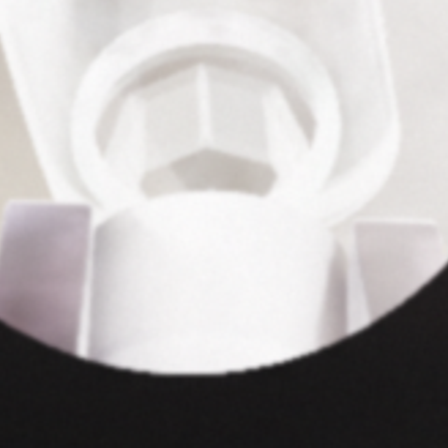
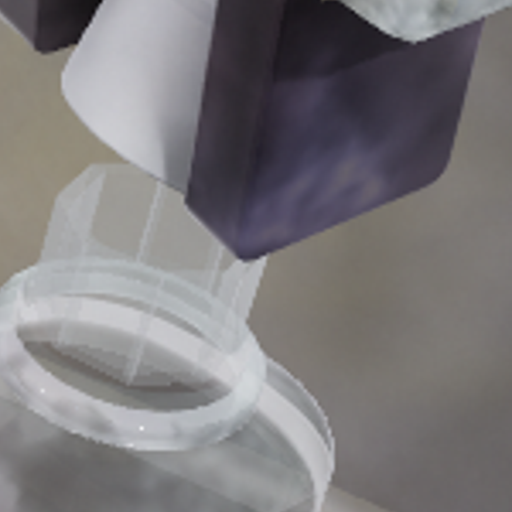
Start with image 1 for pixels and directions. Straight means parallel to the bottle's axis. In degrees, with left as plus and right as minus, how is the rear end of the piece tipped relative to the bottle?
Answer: +3.0°
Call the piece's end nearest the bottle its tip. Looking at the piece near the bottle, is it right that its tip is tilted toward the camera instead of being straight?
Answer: Yes
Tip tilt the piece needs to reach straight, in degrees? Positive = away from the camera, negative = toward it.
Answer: +15.8°
